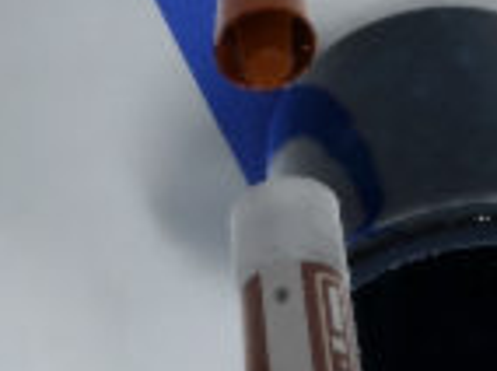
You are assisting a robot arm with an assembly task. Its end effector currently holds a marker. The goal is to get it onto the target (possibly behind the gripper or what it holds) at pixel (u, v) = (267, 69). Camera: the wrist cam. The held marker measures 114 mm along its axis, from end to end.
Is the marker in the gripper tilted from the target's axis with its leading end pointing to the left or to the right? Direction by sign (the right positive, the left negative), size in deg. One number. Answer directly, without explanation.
-1
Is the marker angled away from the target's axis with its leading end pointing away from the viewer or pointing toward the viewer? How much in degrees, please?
Toward, 5°
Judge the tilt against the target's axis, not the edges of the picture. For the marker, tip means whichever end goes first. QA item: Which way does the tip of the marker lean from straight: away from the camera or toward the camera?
The tip leans 5° toward the camera.
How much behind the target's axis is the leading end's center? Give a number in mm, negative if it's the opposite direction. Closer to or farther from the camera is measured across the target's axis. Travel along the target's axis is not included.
4.8
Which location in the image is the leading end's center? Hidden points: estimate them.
(283, 212)
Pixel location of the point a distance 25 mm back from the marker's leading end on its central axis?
(297, 335)
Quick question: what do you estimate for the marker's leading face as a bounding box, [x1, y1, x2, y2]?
[229, 175, 337, 245]
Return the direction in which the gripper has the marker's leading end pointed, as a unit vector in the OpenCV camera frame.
[0.00, -0.86, 0.51]
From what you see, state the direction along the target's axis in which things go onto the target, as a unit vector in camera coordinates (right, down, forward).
[0.03, -0.82, 0.58]
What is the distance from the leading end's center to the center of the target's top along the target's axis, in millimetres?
31.0 mm
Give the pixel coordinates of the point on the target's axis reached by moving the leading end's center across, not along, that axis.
(279, 191)
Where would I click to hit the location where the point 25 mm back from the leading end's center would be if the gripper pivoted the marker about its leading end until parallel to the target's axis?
(294, 327)
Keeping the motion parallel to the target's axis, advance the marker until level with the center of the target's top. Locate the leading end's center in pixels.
(271, 90)
